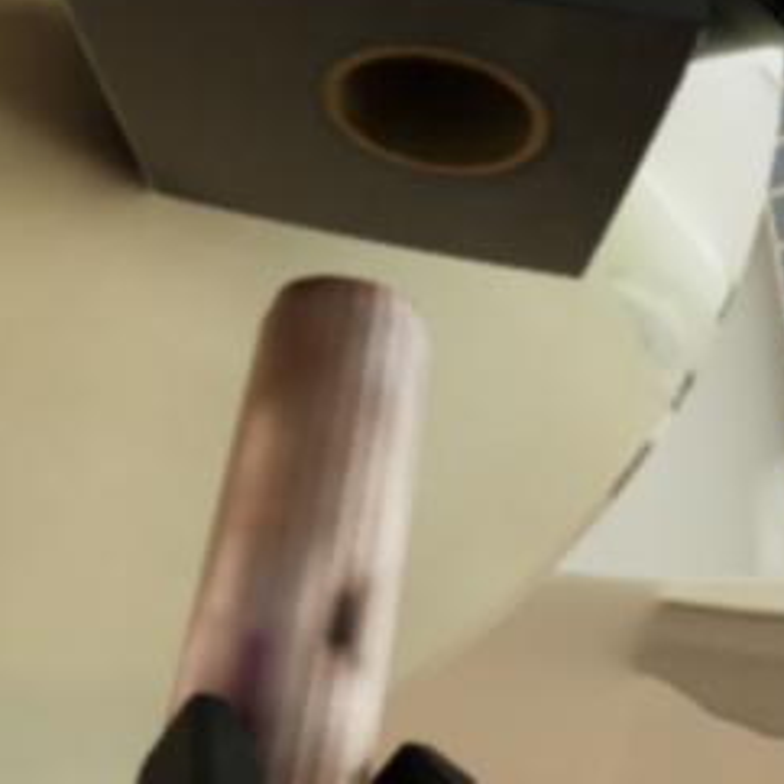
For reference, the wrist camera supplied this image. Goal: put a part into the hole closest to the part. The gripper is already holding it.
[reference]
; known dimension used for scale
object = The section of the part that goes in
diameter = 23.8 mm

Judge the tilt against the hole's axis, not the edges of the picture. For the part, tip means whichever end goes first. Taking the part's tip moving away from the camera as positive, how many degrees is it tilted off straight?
8°

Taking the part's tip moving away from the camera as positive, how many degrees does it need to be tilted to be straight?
-8°

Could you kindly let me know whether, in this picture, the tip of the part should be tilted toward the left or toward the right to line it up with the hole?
The tip should be tilted toward the right.

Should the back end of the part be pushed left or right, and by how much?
Left, 4°

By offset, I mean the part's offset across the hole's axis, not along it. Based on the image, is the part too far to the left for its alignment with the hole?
Yes

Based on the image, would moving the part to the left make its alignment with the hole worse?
Yes

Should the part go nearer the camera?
Yes

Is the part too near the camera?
No
